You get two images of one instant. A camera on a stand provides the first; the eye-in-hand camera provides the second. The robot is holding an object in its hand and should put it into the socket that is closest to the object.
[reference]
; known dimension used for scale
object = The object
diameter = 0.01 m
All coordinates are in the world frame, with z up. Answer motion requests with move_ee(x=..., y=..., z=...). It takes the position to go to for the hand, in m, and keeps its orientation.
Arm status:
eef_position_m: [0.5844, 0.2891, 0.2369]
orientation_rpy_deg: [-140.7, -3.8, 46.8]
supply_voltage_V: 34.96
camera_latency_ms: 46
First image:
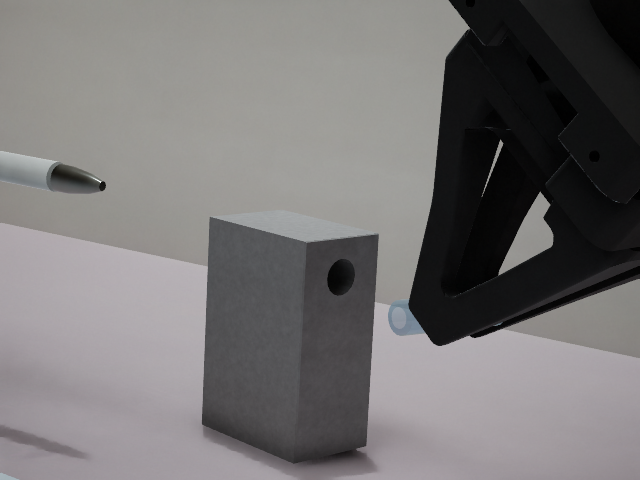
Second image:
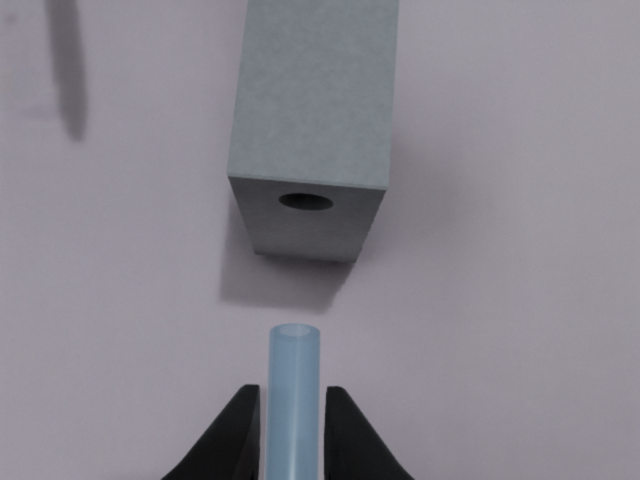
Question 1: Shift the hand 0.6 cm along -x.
move_ee(x=0.5784, y=0.2891, z=0.2369)
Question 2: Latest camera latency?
46 ms
